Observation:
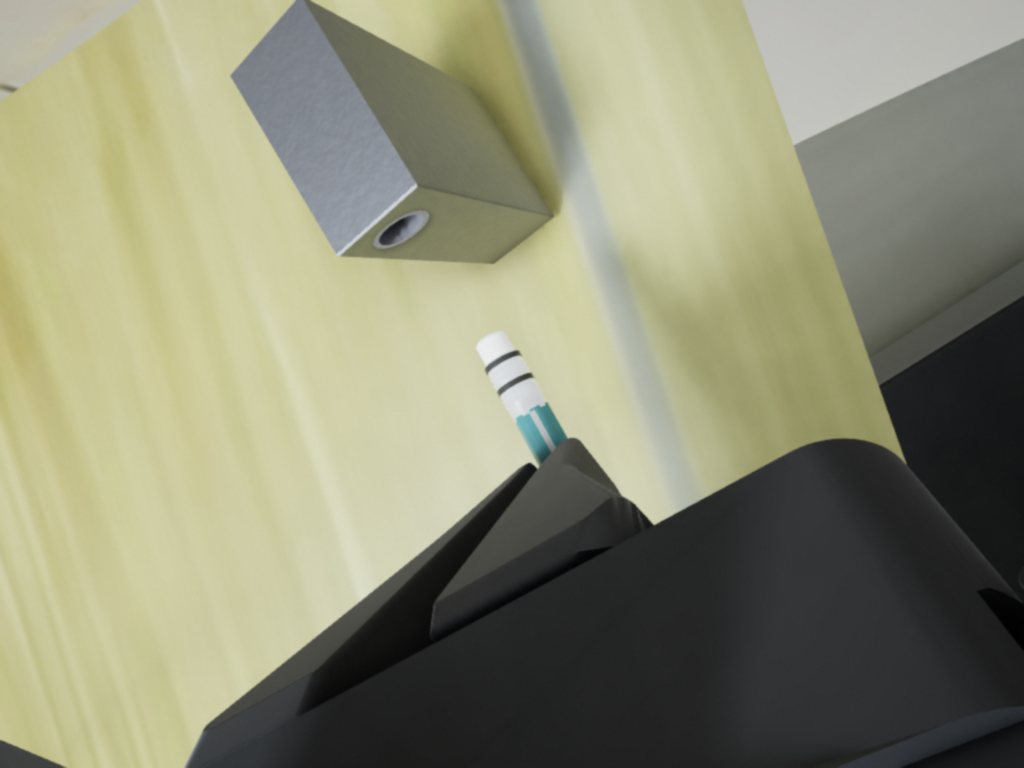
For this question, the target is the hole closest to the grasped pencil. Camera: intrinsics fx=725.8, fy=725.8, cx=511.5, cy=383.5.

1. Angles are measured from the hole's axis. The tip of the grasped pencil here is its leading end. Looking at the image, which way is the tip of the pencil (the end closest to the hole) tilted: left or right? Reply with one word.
right
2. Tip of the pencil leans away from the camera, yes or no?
Yes
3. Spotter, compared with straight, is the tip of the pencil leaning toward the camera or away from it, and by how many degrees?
Away from the camera, 4°
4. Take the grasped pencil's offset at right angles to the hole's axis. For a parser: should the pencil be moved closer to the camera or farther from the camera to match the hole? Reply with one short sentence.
It should be moved closer to the camera.
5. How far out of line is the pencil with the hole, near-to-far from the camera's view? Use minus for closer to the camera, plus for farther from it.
+4 mm
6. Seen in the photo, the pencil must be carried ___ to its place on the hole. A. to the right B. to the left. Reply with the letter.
B
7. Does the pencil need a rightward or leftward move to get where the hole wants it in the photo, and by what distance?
Leftward, 4 mm
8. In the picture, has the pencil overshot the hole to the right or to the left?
It has overshot to the right.
